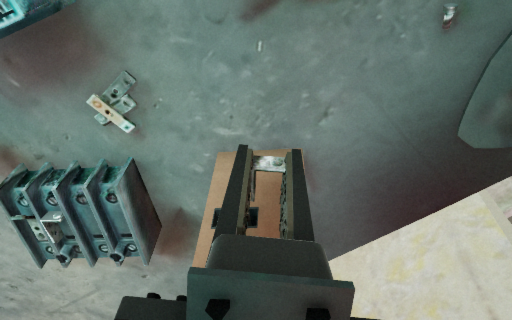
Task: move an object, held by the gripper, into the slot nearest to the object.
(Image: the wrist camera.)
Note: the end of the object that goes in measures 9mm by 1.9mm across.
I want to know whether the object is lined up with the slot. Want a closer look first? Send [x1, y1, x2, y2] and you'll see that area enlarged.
[200, 140, 320, 260]
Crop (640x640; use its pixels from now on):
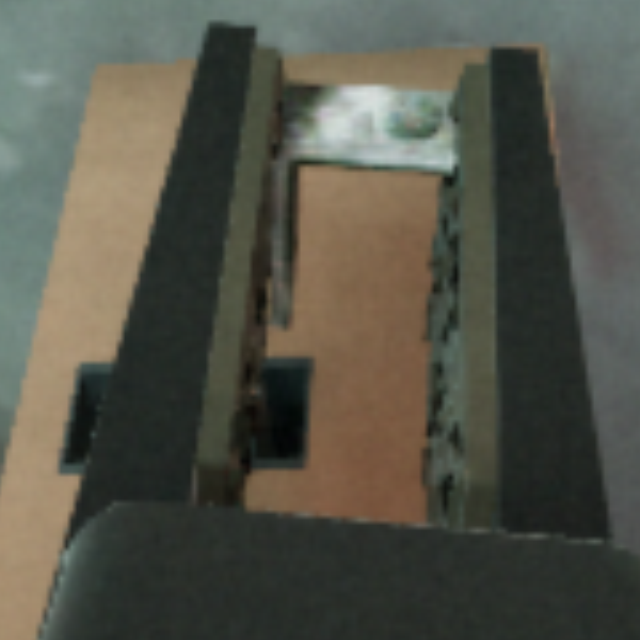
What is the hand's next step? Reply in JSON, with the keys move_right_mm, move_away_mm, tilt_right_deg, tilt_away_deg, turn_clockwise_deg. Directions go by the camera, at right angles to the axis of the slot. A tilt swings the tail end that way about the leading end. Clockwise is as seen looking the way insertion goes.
{"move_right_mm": -1.7, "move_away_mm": 0.4, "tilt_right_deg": -7, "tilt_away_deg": 0, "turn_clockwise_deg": -1}
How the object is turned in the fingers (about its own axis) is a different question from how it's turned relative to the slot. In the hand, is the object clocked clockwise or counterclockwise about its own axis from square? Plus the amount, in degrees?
clockwise, 0.2°
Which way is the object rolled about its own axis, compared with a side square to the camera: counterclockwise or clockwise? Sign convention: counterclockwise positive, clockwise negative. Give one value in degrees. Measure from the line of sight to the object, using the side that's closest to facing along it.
-3.1
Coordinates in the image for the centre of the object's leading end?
(283, 305)
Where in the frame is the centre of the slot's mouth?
(281, 411)
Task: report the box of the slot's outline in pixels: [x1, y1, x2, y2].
[253, 365, 307, 458]
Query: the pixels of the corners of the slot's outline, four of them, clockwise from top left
(261, 367), (307, 365), (301, 457), (253, 458)
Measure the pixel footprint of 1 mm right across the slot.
10.4
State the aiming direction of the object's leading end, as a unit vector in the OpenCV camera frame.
[-0.03, 0.79, 0.61]
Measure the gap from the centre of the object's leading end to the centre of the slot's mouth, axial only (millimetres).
14 mm
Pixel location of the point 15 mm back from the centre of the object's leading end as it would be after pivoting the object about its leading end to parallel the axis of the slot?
(265, 180)
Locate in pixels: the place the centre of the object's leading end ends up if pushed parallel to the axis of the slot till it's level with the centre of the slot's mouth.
(298, 411)
